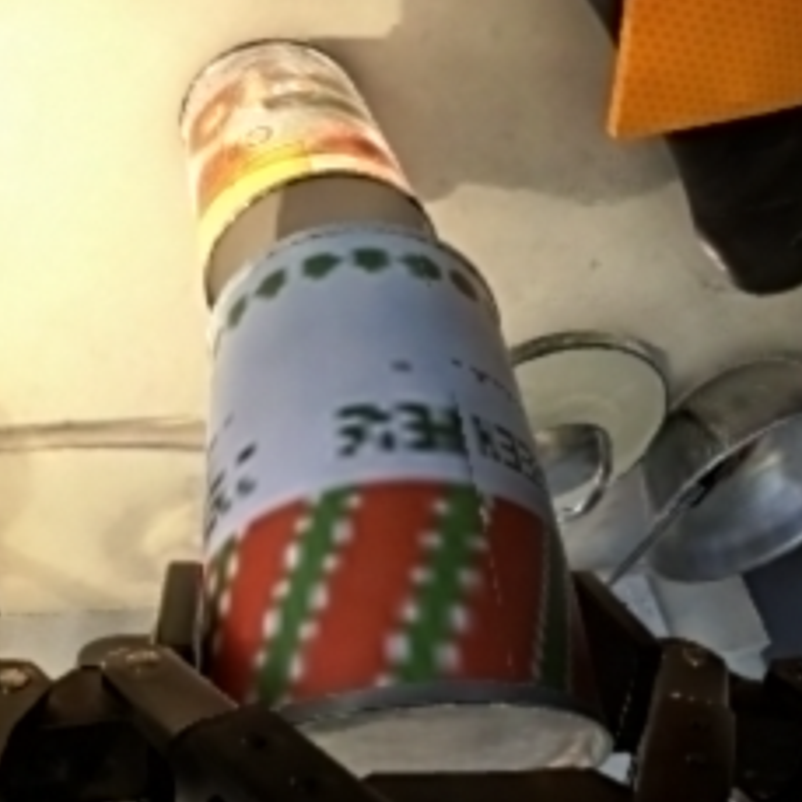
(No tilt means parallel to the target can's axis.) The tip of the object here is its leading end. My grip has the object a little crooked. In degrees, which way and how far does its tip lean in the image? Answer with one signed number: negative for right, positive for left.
-7°
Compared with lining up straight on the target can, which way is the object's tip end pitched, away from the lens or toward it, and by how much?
Away from the lens, 3°
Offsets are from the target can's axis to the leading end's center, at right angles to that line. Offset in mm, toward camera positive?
16 mm
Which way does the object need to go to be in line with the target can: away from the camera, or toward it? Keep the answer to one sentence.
It needs to go away from the camera.
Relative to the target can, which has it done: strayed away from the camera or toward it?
toward
